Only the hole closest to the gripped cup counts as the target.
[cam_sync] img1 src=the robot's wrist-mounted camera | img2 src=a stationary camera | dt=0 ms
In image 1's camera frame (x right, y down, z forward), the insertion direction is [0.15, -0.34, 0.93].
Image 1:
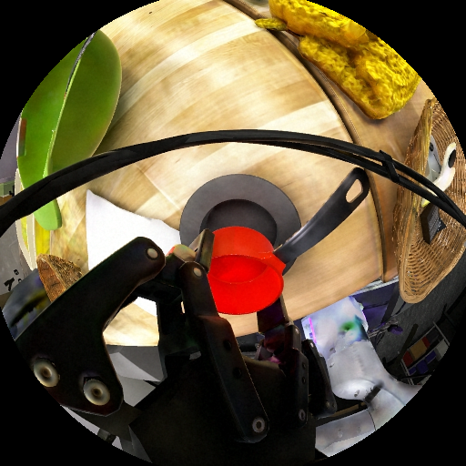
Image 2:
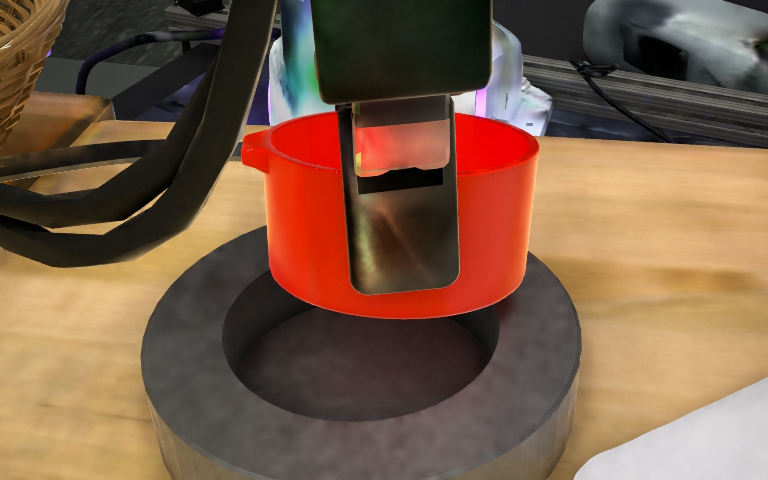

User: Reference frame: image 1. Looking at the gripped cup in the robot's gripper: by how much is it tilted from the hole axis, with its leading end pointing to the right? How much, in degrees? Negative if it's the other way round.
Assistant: -10
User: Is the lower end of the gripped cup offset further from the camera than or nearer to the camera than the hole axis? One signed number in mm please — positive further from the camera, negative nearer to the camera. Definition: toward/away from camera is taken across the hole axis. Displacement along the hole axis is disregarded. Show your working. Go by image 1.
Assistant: Image 1: leading end at (235, 258), hole at (238, 239)
Image 2: leading end at (397, 268), hole at (360, 322)
Let g be the gap along the axis, d the offset away from image 1's camera, and s the offset to the right in image 1
s ≈ 2.4 mm
In image 1 it looks 14.6 mm out along the axis: 0.39 g + 0.92 d - 0.02 s = 14.6
In image 2 it looks 12.0 mm out along the axis: 0.77 g + 0.33 d + 0.54 s = 12.0
Solving: g = 8.6 mm, d = 12.3 mm
Answer: +12.3
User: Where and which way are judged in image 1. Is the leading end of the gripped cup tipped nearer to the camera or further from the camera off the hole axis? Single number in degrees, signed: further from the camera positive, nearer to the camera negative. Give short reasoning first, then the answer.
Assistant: If it were straight, the gripped cup would be seen about 30° from end-on
It's seen about 41° from end-on
Its back end leans 41 - 30 = 11° further from the camera, so its leading end points nearer to the camera
Answer: -11
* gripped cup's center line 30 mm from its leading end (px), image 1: (235, 289)
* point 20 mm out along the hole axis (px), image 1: (234, 250)
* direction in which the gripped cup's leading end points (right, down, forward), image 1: [0.02, -0.54, 0.84]
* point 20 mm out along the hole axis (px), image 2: (356, 252)
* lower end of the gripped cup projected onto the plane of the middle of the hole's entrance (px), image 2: (397, 297)
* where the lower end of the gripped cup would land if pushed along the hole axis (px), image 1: (237, 253)
